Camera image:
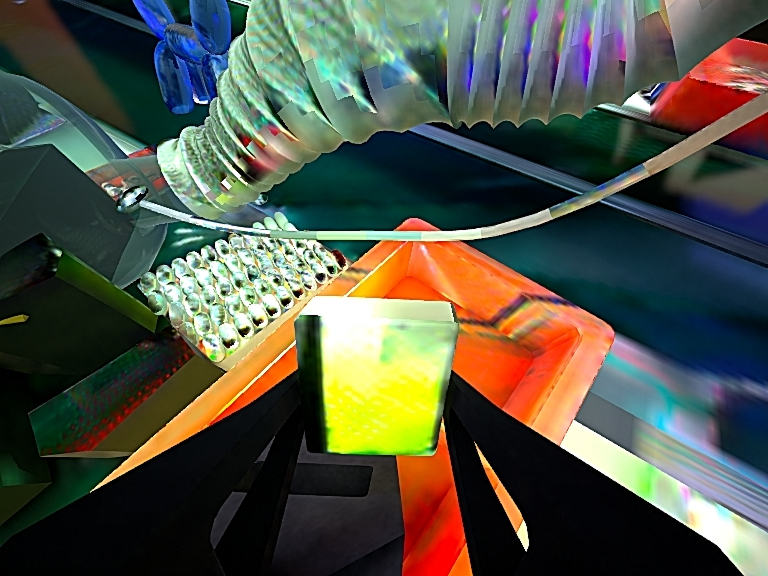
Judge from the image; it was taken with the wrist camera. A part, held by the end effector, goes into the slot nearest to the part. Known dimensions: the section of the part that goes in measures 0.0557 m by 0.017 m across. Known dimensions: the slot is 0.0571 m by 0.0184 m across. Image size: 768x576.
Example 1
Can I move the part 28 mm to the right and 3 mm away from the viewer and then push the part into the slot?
Not yet. That move goes the wrong way. Tilt the part's tail end 3° to the right and 22° away from the viewer, pivoting on its leading end. Move the part 28 mm to the left and 3 mm away from the viewer. Then guide it straight in.
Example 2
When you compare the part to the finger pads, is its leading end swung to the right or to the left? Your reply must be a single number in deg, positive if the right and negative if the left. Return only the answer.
-2
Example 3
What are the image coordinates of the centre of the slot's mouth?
(307, 477)
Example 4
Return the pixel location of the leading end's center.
(374, 437)
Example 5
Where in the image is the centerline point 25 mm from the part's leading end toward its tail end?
(377, 394)
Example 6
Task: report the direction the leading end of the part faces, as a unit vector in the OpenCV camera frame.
[-0.06, 0.91, 0.40]
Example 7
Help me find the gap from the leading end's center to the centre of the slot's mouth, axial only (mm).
20
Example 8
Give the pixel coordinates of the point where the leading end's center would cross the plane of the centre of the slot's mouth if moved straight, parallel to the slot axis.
(371, 482)
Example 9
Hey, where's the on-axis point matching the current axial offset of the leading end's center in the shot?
(310, 433)
